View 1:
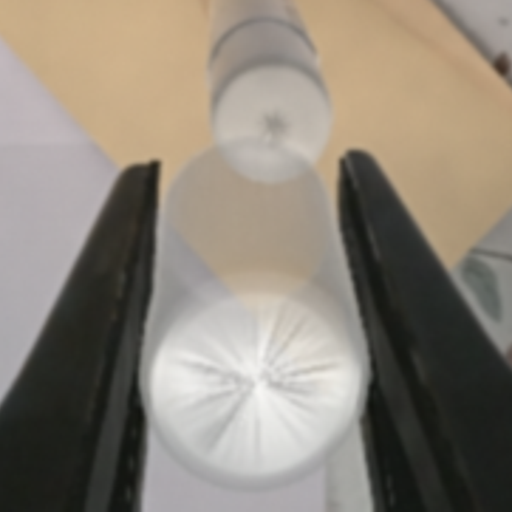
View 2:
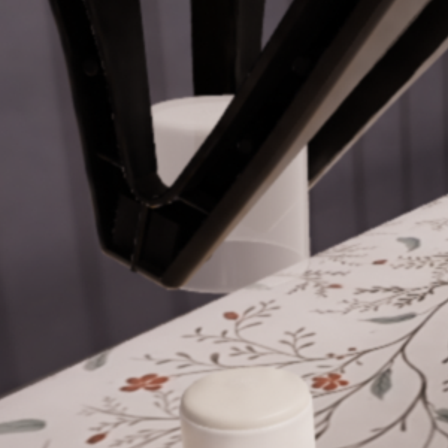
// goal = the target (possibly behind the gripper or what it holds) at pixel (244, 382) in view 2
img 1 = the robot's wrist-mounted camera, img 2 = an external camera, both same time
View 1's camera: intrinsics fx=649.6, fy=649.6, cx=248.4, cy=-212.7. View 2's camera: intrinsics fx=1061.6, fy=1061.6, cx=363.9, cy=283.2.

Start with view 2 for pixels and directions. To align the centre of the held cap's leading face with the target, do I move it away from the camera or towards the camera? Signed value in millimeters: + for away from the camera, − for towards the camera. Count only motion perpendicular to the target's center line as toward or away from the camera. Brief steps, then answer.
View 2: leading end at [229, 264], target at [244, 382]
View 1: leading end at [246, 223], target at [273, 126]
Let g be the gap along the axis, d the offset away from view 2's camera, and s the offset to the right in view 2
s ≈ -0.8 mm
In view 2 it looks 19.2 mm out along the axis: 0.91 g + 0.4 d = 19.2
In view 1 it looks -6.3 mm across the axis (right is positive): 0.93 d + 0.37 s = -6.3
Solving: g = 23.9 mm, d = -6.5 mm
Answer: 6.5
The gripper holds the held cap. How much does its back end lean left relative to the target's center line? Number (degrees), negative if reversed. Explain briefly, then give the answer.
Leading end at [229, 264]
20 mm back along its center line: [225, 143]
If it were straight, that would be at [219, 142]
The difference has a component of 5.8 px right
At about 6.47 px/mm, that's 5.8 / 6.47 = 0.9 mm
Its back end leans asin(0.9 / 20) = 3° that way, so its leading end points left
Answer: -3
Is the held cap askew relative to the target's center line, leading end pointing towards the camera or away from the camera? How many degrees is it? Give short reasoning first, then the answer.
If it were straight, the held cap would be seen about 72° from end-on
It's seen about 70° from end-on
Its back end leans 72 - 70 = 2° towards the camera, so its leading end points away from the camera
Answer: 2° away
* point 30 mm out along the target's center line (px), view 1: [291, 229]
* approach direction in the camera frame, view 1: [-0.05, 0.05, 1.00]
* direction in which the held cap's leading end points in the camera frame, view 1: [-0.04, -0.01, 1.00]
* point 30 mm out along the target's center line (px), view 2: [230, 217]
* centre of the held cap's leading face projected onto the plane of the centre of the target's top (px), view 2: [240, 398]
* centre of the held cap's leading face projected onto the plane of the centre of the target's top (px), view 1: [241, 143]
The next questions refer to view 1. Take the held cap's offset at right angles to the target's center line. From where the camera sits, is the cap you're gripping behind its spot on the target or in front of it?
Behind
